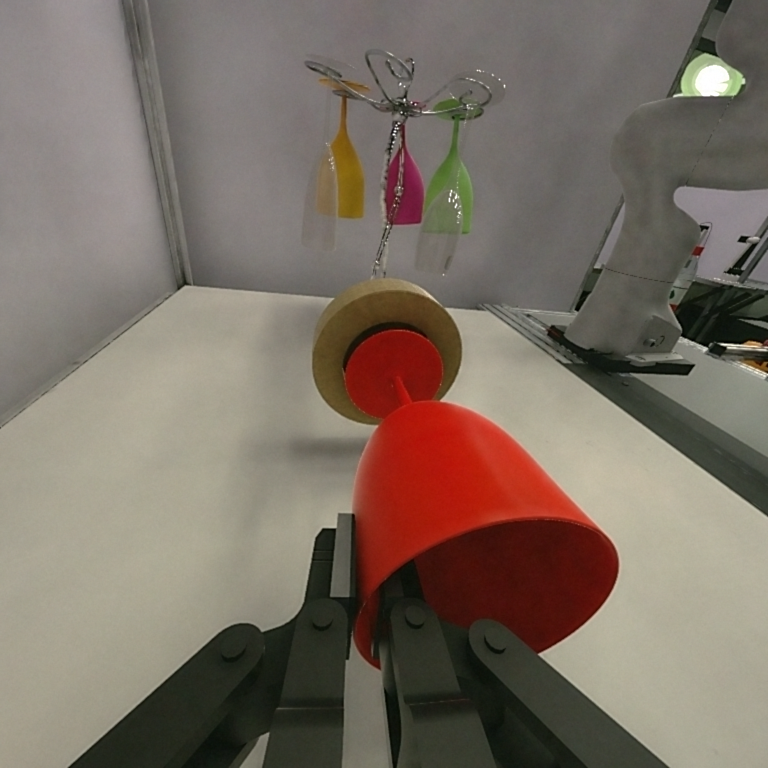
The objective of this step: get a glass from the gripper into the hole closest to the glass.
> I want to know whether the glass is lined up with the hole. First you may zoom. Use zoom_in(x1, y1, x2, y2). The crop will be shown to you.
zoom_in(130, 240, 600, 710)
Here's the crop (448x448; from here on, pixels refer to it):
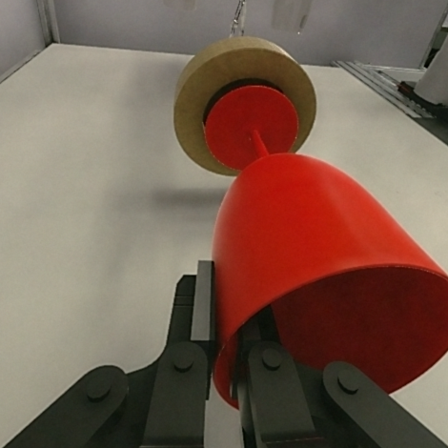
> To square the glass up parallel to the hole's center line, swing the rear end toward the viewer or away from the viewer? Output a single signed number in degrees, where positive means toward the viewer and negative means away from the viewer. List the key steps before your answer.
If it were straight, the glass would be seen about 33° from end-on
It's seen about 28° from end-on
Its rear end leans 33 - 28 = 5° toward the viewer, so its leading end points away from the viewer
=> -5
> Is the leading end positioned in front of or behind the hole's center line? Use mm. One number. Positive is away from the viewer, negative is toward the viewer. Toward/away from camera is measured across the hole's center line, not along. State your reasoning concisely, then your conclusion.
Leading end at (252, 130), hole at (247, 120)
Gap along the axis ≈ 16.5 mm
Pushed straight in, it lands at (248, 120)
Its miss has a component of 0.3 px away from the viewer
Scale that way ≈ 1.0 px/mm
Offset = 0.3 / 1.0 = 0.3 mm
=> +0.3
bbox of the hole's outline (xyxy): [202, 77, 290, 157]
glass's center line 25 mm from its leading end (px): (258, 145)
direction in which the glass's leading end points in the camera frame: [-0.15, -0.45, 0.88]
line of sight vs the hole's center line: 31°
